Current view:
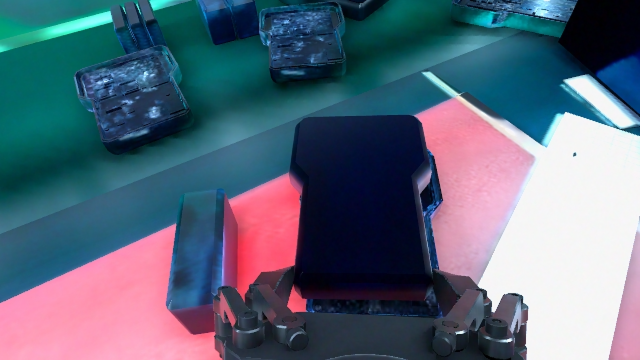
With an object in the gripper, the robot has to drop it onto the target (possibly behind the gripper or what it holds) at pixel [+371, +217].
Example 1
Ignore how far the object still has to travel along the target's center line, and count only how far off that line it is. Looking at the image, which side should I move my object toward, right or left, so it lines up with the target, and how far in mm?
Right, 9 mm
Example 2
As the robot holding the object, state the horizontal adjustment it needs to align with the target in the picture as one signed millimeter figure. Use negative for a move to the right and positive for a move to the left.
-9 mm
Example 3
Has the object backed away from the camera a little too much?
Yes
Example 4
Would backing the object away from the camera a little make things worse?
Yes
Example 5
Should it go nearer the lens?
Yes
